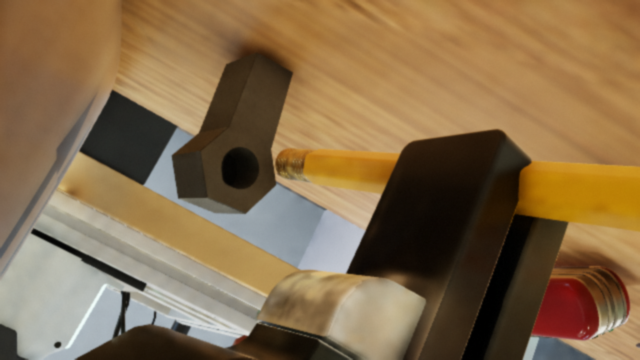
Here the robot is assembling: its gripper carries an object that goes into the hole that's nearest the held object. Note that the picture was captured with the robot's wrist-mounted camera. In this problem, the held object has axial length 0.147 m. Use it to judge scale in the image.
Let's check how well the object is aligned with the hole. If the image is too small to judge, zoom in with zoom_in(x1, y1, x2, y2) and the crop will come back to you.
zoom_in(180, 80, 400, 300)
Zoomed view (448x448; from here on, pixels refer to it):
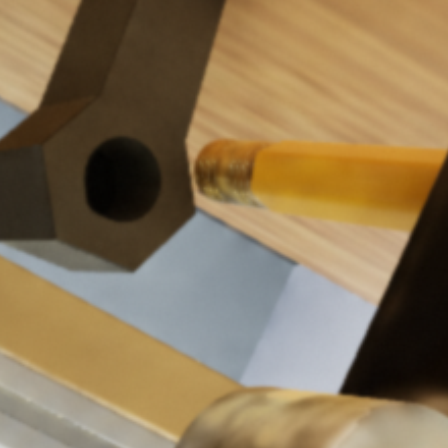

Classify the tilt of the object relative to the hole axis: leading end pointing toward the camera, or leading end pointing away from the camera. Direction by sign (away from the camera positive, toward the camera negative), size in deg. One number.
4

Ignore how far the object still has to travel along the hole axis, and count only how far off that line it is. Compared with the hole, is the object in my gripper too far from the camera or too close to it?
It's too far from the camera.

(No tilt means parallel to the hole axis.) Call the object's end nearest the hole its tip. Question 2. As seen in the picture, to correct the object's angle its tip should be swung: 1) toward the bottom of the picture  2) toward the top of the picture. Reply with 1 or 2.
1

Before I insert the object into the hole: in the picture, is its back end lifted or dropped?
Dropped
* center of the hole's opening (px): (122, 180)
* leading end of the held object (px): (220, 171)
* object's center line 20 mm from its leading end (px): (313, 180)
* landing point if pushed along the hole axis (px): (158, 177)
